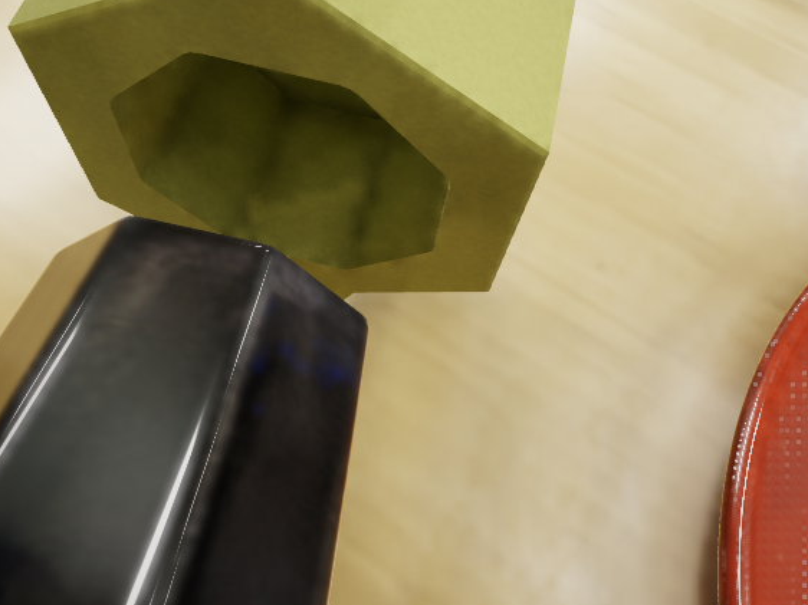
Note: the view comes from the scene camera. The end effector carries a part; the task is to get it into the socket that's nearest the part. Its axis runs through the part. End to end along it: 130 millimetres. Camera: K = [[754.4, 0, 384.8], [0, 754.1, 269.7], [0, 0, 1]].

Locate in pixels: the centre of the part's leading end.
(219, 314)
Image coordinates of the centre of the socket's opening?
(282, 181)
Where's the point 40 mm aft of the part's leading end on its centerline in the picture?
(126, 561)
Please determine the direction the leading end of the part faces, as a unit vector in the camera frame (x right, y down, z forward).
[0.20, -0.81, 0.55]
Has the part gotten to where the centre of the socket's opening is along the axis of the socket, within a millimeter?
No
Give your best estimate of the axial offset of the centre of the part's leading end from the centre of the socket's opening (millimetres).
25.0 mm
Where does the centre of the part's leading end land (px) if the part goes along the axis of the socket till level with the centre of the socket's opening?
(265, 191)
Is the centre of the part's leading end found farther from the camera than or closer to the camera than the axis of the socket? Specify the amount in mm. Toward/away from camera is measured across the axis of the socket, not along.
Farther, 5.4 mm
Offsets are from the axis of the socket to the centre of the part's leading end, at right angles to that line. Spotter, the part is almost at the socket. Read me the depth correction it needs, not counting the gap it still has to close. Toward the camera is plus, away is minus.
+5.4 mm
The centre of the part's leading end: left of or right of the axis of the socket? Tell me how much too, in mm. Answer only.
Left, 2.1 mm
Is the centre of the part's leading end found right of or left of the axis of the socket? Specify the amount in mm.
Left, 2.1 mm
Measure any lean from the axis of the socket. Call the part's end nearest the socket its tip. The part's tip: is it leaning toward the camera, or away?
away
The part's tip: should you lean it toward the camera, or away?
toward
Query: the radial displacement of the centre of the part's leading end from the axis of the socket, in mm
5.8 mm
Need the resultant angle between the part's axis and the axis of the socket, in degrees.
7°
